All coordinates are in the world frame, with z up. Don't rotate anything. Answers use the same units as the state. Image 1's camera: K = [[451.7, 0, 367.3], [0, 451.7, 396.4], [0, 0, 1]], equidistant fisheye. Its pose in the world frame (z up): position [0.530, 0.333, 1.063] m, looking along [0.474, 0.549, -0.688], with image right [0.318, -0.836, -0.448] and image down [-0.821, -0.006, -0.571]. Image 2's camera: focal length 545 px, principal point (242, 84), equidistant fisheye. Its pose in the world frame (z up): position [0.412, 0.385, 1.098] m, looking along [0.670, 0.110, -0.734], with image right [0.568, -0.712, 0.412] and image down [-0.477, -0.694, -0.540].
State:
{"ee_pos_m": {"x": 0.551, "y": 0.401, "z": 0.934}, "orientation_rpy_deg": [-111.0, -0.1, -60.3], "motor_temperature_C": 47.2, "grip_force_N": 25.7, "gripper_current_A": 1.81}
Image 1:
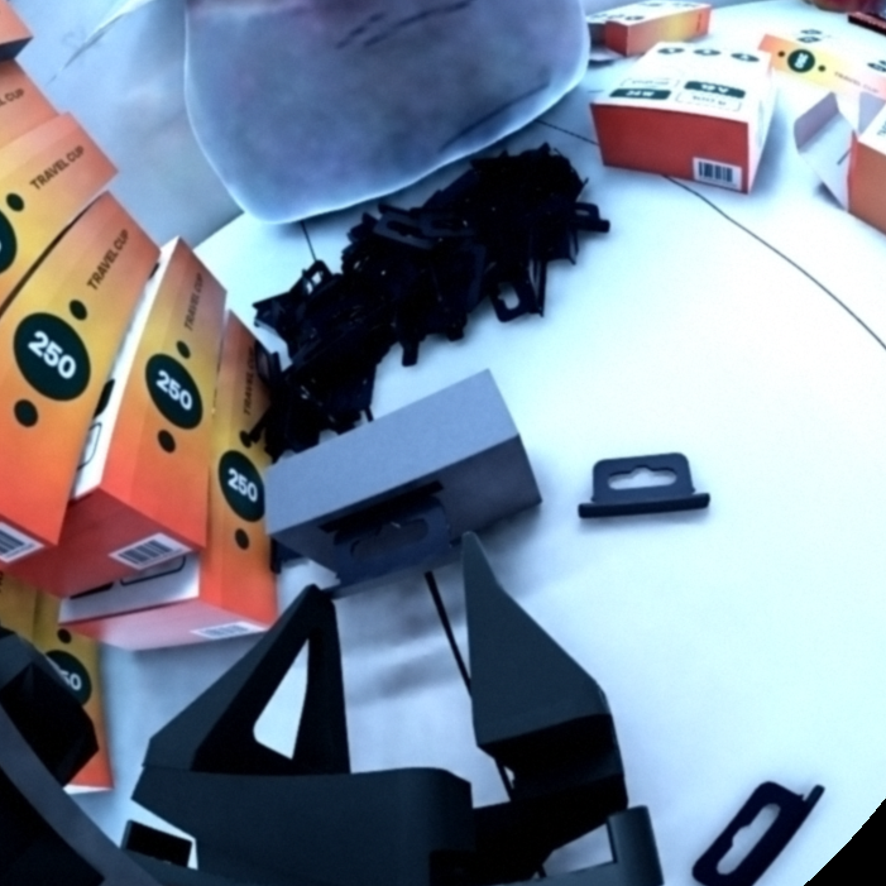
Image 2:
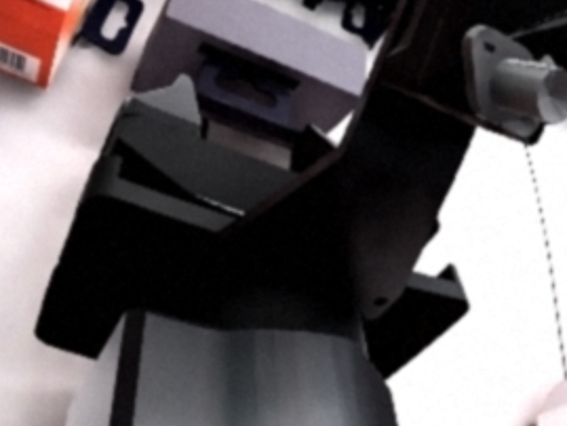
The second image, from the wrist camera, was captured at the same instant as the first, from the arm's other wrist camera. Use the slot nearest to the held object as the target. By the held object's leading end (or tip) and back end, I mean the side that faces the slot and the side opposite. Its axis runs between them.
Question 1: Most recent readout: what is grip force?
25.7 N
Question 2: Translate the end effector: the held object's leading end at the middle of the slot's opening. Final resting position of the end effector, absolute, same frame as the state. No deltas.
{"x": 0.552, "y": 0.402, "z": 0.936}
